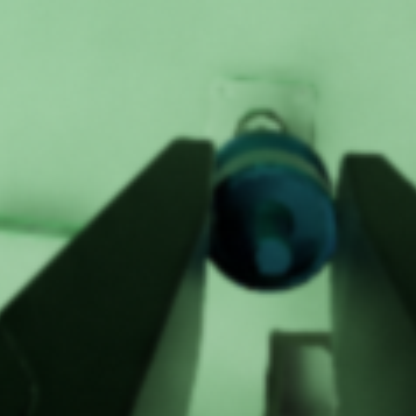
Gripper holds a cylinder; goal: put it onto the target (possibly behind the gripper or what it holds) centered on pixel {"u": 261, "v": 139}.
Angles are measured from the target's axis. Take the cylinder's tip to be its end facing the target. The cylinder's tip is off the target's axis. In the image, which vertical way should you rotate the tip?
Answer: Down
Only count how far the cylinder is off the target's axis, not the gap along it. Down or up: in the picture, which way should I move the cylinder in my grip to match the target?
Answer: up
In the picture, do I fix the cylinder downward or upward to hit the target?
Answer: Fix it upward in the picture.
